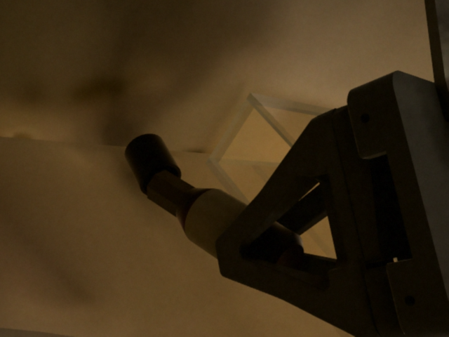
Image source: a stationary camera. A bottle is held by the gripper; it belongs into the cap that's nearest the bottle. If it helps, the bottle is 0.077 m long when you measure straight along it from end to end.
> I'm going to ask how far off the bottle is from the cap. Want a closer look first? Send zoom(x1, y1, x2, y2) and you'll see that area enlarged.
zoom(60, 100, 260, 300)
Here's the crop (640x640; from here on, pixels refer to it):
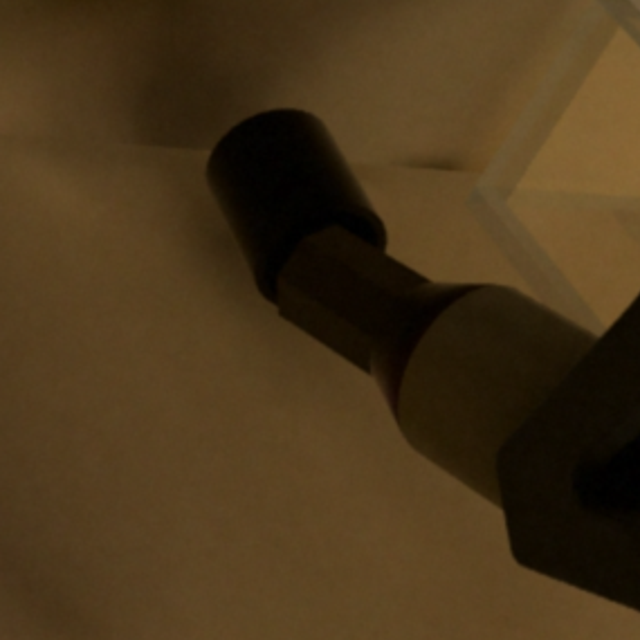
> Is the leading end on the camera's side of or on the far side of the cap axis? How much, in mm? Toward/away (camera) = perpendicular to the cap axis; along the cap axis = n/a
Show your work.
Leading end at (320, 277), cap at (321, 257)
Gap along the axis ≈ 7.5 mm
Pushed straight in, it lands at (302, 244)
Its miss has a component of 21.2 px towards the camera
Scale that way ≈ 4.59 px/mm
Offset = 21.2 / 4.59 = 4.6 mm
Final answer: camera's side, 4.6 mm
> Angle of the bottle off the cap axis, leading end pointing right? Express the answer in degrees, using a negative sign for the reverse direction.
-21
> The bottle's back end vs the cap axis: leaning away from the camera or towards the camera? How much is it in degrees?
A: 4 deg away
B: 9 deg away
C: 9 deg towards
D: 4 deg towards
D
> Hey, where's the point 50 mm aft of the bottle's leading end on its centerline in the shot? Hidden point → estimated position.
(566, 432)
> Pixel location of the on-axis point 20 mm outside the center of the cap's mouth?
(371, 349)
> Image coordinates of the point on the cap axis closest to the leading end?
(339, 291)
